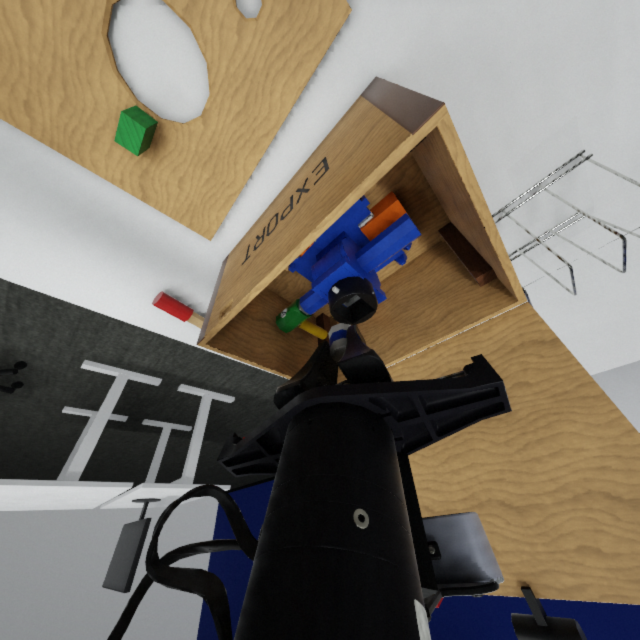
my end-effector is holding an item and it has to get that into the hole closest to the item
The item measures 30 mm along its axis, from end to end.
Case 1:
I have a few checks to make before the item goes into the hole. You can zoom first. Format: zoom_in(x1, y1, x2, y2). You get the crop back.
zoom_in(270, 250, 400, 380)
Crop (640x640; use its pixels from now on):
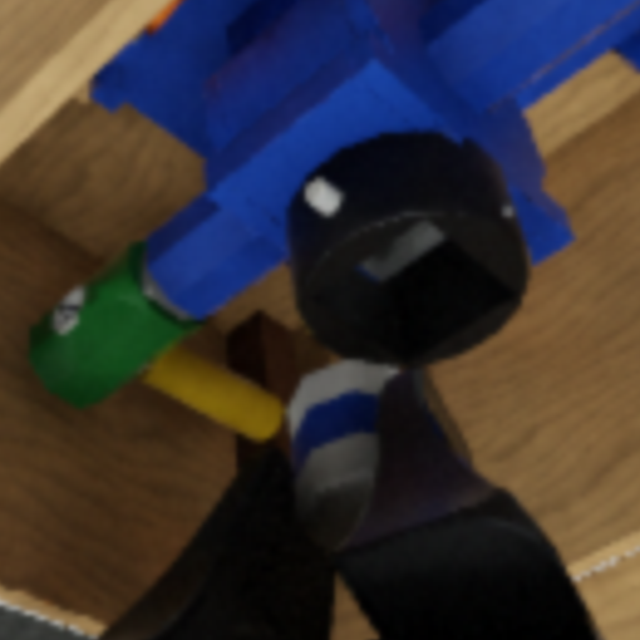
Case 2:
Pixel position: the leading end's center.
[350, 397]
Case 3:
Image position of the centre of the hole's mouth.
[415, 296]
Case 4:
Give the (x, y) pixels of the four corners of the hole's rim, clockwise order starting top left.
[309, 299], [425, 218], [519, 294], [406, 364]
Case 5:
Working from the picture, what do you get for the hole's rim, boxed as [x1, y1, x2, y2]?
[309, 218, 519, 364]
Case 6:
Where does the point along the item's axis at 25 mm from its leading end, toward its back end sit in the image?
[364, 499]
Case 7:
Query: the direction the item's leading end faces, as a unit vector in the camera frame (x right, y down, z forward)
[-0.03, -0.68, 0.74]
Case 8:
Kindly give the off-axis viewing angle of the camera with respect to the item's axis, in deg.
46°
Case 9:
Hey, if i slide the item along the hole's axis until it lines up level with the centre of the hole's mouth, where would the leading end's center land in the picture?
[338, 325]
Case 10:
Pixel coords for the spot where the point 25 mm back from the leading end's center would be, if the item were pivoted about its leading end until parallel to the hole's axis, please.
[369, 509]
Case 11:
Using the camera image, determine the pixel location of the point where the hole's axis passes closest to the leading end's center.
[432, 368]
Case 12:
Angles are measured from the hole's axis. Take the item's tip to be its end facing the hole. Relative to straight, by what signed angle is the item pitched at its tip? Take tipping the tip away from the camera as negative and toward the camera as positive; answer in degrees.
-7°
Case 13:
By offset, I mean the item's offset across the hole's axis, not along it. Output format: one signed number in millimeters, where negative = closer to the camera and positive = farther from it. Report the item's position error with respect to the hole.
4
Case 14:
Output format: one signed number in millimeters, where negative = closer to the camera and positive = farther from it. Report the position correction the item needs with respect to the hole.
-4
